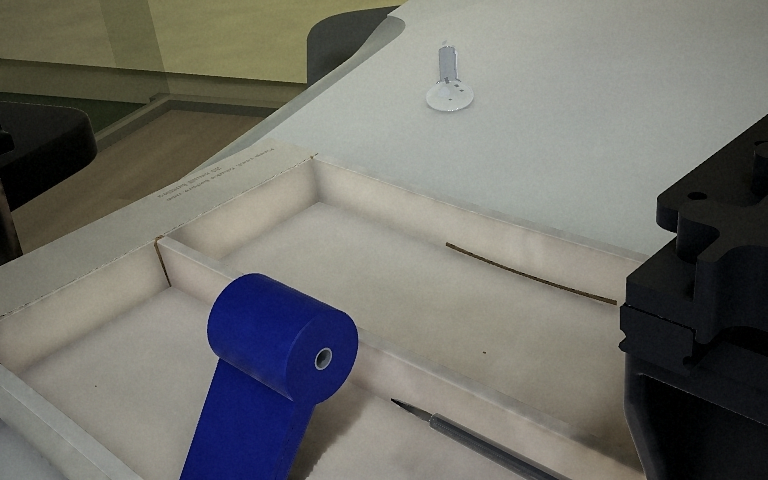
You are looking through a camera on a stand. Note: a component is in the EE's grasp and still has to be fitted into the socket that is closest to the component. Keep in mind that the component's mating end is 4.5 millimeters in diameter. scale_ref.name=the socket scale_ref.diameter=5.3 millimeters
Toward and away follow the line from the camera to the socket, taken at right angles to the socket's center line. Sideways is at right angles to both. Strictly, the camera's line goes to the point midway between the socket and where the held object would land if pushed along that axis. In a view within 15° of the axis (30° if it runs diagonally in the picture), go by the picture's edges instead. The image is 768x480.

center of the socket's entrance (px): (323, 358)
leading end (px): (394, 399)
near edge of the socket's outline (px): (318, 355)
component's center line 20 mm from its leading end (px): (450, 428)
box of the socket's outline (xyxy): [316, 349, 330, 367]
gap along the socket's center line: 20.0 mm
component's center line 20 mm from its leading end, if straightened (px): (453, 431)
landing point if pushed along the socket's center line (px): (341, 371)

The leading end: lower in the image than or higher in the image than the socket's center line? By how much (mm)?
0.8 mm lower

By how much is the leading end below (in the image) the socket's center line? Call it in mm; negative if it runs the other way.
0.8

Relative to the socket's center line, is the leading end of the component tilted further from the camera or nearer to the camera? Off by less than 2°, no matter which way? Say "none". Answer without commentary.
further

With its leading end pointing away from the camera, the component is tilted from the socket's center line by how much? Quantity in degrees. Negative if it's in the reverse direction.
4

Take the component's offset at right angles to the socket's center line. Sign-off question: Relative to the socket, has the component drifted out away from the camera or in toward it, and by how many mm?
Out away from the camera, 10.0 mm

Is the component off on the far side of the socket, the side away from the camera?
Yes
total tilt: 4°
